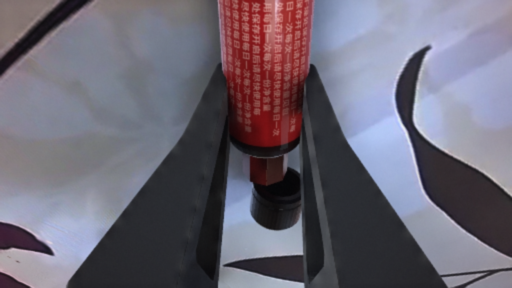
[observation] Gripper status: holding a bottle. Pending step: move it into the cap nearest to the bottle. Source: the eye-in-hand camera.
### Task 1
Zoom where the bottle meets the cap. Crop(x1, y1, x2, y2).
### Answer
crop(140, 0, 370, 230)
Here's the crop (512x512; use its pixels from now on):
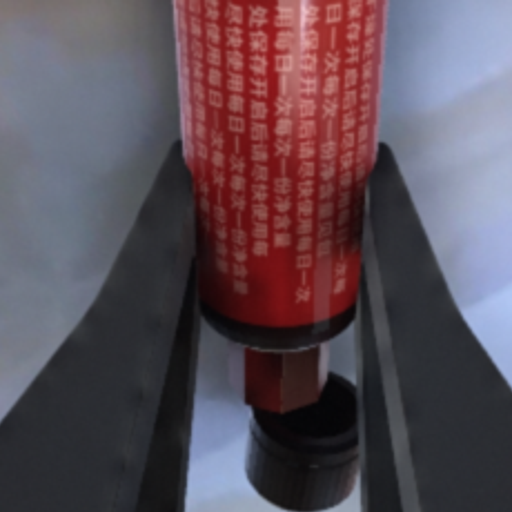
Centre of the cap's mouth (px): (313,404)
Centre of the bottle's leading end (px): (278,379)
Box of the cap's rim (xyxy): [267, 373, 358, 438]
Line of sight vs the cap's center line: 47°
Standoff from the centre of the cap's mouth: 6.3 mm
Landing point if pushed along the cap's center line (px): (273,408)
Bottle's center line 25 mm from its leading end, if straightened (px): (300,247)
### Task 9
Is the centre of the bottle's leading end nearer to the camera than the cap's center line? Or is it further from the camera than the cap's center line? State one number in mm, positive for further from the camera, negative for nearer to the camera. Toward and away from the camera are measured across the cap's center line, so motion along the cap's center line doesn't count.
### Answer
-2.5
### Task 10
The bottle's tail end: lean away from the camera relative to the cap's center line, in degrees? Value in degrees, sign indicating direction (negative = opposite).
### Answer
0
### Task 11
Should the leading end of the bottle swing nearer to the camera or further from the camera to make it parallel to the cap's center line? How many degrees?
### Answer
0°
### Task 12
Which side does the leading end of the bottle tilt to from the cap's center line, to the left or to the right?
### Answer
Right
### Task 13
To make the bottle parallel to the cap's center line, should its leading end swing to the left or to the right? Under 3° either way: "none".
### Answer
Left
